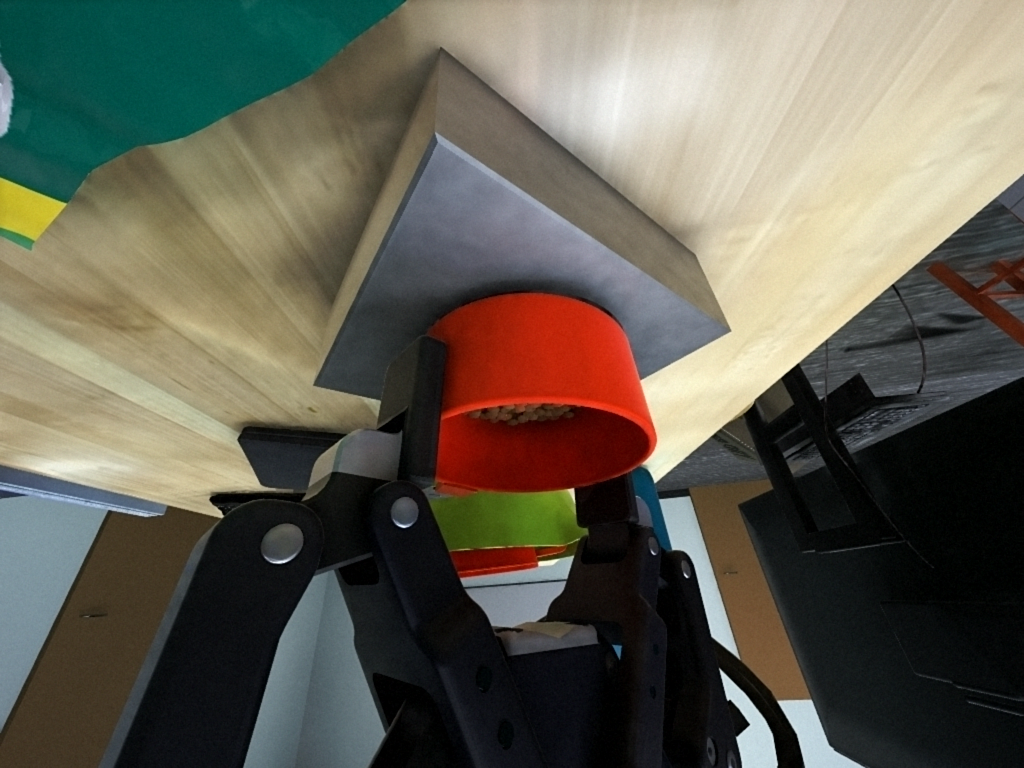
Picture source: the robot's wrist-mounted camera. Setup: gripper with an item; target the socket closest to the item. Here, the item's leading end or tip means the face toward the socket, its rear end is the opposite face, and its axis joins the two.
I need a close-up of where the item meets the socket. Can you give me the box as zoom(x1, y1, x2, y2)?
zoom(250, 130, 740, 620)
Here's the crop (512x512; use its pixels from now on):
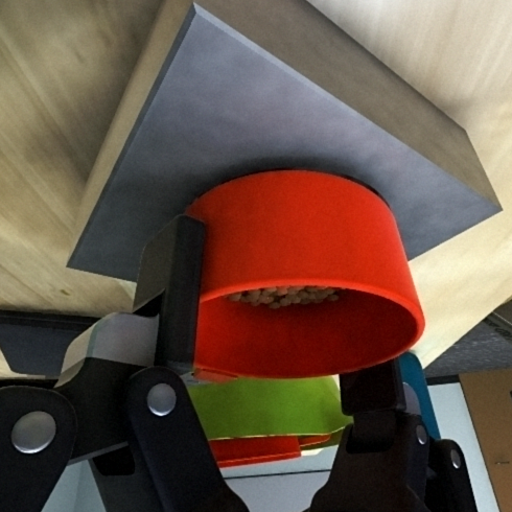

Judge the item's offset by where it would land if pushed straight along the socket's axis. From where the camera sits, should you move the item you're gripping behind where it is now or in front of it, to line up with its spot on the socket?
Behind

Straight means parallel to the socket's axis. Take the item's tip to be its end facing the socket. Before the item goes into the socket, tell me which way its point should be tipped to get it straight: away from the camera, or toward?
Toward

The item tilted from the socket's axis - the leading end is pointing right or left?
right
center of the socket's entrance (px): (283, 245)
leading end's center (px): (285, 248)
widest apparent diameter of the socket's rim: 220 px
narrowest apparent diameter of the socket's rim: 123 px
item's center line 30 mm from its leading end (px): (289, 333)
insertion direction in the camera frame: [-0.07, -0.86, 0.50]
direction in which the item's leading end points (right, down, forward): [-0.02, -0.85, 0.53]

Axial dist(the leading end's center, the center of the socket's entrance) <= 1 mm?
no
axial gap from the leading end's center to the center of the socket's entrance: 7.6 mm
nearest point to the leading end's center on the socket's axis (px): (285, 262)
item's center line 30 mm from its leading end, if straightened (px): (294, 333)
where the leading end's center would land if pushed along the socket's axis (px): (283, 229)
